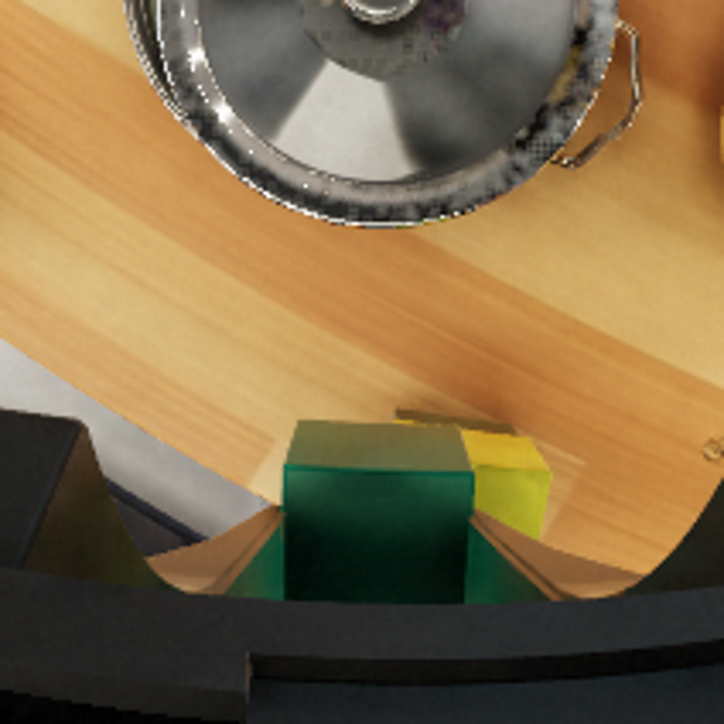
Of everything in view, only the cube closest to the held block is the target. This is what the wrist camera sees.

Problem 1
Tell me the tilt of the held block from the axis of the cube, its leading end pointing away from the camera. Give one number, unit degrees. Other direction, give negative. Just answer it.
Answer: -1.4

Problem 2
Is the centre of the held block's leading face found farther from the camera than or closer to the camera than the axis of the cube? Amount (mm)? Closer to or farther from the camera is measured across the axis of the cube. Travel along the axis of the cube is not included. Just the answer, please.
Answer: Closer, 11 mm

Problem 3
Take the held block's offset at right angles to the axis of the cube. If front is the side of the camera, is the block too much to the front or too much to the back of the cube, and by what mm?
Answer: Too much to the front, 11 mm.

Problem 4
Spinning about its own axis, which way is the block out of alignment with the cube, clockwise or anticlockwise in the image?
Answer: It's out anticlockwise.

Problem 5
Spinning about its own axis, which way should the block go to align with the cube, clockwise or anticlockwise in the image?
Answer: It should go clockwise.

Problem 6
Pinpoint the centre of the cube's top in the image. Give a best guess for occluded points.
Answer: (460, 535)

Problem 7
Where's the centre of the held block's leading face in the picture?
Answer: (375, 496)

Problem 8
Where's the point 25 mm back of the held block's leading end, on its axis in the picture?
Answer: (375, 546)

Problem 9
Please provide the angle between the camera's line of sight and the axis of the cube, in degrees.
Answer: 20.7°

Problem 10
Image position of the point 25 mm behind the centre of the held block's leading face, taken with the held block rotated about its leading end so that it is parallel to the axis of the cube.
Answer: (373, 543)

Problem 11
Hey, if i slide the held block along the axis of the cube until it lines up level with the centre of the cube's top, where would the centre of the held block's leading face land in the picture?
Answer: (375, 489)

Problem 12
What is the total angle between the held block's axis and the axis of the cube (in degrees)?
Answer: 1.4°

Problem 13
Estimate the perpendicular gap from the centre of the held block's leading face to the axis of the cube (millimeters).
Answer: 18 mm
